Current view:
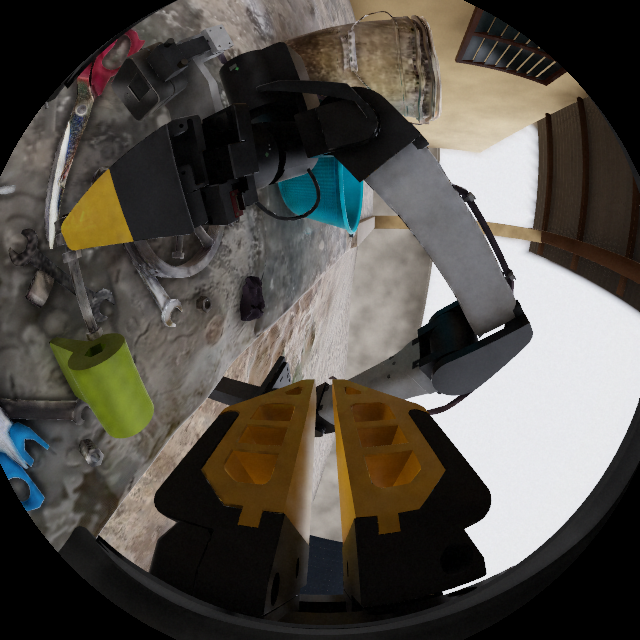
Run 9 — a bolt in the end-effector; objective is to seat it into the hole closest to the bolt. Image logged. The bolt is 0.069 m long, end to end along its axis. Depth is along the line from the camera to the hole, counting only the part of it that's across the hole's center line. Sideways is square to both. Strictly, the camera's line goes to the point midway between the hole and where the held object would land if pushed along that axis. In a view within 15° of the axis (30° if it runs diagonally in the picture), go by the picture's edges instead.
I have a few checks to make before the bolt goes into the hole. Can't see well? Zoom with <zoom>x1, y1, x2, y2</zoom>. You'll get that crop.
<zoom>40, 270, 160, 390</zoom>
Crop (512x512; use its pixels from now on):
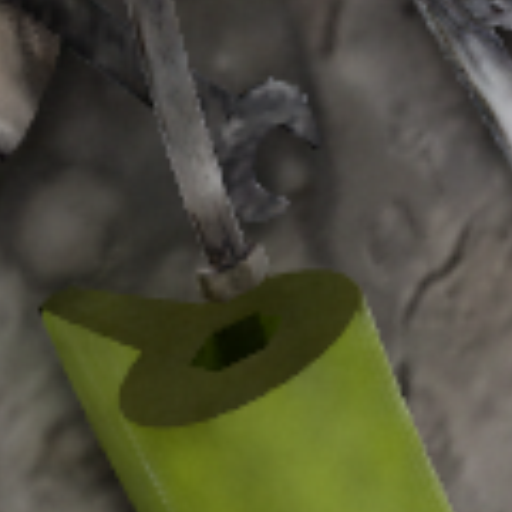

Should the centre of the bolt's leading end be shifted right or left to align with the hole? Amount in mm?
3.3 mm left

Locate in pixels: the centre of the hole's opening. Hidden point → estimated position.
(236, 341)

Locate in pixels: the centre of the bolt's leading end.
(237, 283)

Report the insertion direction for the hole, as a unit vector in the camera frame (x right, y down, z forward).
[-0.01, 0.90, 0.43]

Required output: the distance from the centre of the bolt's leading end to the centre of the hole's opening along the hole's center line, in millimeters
6.1

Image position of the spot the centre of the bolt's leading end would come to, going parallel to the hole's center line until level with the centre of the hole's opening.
(252, 324)

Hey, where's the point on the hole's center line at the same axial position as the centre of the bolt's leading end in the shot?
(219, 300)

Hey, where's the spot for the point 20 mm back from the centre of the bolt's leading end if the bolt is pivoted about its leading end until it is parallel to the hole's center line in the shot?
(190, 142)
